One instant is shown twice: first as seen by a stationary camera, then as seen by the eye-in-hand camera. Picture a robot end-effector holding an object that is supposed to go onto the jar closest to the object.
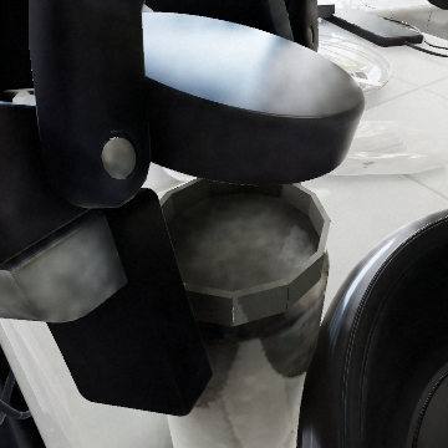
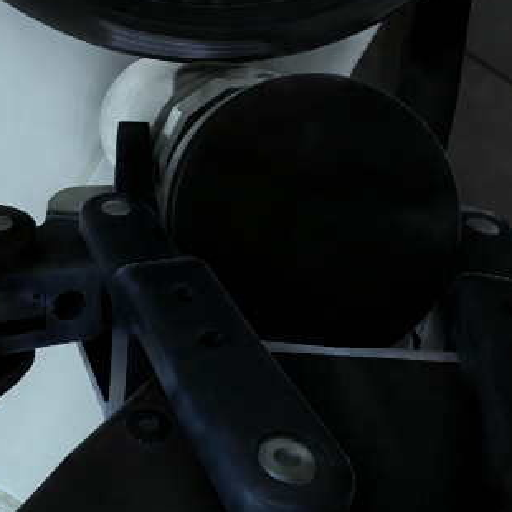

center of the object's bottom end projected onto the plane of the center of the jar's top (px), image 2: [249, 184]
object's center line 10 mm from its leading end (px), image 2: [313, 221]
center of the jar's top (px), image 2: [256, 175]
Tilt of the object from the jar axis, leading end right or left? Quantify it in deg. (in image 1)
left, 11°
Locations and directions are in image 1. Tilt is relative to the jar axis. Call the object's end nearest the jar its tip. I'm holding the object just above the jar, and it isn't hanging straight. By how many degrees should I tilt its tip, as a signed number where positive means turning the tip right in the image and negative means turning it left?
11°
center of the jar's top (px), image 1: [240, 221]
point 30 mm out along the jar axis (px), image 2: [316, 212]
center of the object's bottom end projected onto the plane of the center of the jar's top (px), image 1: [235, 215]
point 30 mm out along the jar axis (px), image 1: [239, 90]
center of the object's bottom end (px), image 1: [233, 113]
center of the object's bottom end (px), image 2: [295, 216]
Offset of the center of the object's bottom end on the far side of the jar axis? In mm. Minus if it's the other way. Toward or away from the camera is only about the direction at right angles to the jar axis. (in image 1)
2
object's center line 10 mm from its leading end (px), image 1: [243, 62]
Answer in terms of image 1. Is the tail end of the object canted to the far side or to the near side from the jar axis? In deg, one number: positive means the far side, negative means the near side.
0
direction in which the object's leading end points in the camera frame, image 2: [-0.01, -0.01, 1.00]
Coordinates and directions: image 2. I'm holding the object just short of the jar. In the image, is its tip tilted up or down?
Down
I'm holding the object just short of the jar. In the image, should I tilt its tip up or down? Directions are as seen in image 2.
Up
